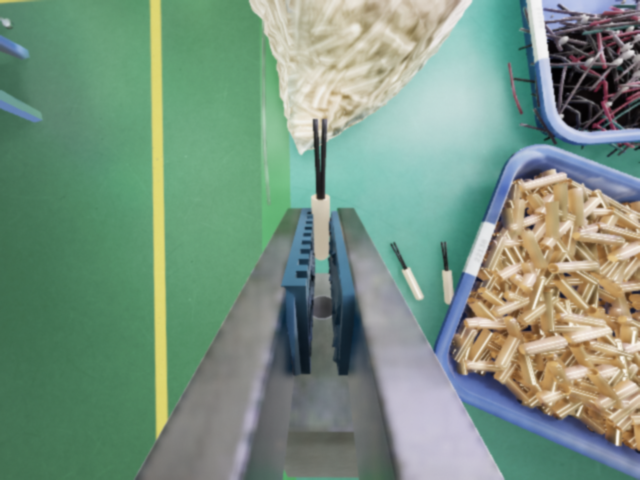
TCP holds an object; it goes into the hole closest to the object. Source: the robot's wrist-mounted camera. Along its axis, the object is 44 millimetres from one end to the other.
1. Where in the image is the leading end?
[321, 257]

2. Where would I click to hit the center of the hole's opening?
[322, 306]

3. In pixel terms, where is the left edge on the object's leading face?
[313, 257]

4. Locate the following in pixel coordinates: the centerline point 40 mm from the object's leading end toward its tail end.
[320, 134]

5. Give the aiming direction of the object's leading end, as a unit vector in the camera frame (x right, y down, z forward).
[0.01, 0.85, 0.53]

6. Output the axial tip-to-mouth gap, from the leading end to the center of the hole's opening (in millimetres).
23.2 mm

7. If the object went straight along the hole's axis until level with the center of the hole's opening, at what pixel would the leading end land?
[322, 301]

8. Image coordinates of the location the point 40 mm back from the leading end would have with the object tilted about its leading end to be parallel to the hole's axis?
[316, 134]

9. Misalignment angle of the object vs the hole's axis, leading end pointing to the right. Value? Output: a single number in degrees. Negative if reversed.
-1

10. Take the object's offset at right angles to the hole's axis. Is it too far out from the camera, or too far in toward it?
Too far out from the camera, 2.9 mm.

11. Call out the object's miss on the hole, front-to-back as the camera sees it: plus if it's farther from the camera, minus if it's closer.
+2.9 mm

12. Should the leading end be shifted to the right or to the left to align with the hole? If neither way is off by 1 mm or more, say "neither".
neither

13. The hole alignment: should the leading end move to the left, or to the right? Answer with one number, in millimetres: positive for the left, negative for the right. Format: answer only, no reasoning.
+0.2
